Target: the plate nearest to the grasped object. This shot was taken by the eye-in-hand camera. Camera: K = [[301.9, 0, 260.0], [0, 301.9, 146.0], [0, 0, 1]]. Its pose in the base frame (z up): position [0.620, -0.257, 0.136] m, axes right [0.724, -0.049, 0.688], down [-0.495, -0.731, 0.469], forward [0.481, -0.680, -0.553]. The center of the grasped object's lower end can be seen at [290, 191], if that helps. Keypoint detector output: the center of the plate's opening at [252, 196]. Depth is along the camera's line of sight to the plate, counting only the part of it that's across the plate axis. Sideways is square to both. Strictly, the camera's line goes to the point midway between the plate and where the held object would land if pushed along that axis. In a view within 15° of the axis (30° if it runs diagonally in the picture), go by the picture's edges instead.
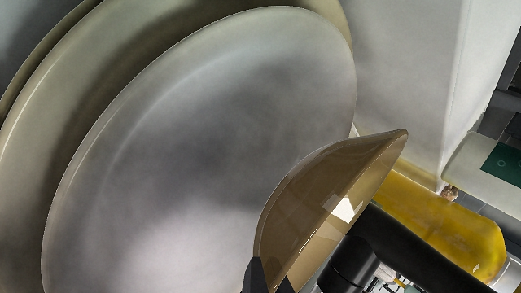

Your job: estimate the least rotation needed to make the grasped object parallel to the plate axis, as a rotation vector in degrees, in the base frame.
[-8, -2, 0]
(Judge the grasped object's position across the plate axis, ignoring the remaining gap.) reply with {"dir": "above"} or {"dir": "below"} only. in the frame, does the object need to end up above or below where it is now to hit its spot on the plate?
{"dir": "below"}
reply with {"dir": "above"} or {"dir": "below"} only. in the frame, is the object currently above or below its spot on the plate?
{"dir": "above"}
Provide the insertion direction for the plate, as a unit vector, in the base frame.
[0.00, 0.00, -1.00]
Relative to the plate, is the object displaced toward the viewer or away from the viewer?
Away from the viewer
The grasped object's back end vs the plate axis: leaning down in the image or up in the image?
down
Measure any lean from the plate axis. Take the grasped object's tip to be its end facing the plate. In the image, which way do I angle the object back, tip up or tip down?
Tip down
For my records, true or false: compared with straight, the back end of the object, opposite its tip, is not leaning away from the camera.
False
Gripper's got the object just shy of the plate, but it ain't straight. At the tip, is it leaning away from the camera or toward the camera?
Toward
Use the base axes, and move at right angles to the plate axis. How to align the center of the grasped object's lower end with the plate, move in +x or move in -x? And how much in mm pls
-x, 20 mm
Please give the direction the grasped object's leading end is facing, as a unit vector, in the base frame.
[-0.04, 0.14, -0.99]
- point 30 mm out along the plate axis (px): [294, 231]
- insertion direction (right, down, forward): [-0.69, -0.47, 0.55]
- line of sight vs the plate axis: 61°
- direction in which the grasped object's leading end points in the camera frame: [-0.72, -0.54, 0.43]
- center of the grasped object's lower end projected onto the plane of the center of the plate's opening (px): [278, 182]
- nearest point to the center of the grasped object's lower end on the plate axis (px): [264, 206]
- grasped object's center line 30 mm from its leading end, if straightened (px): [334, 223]
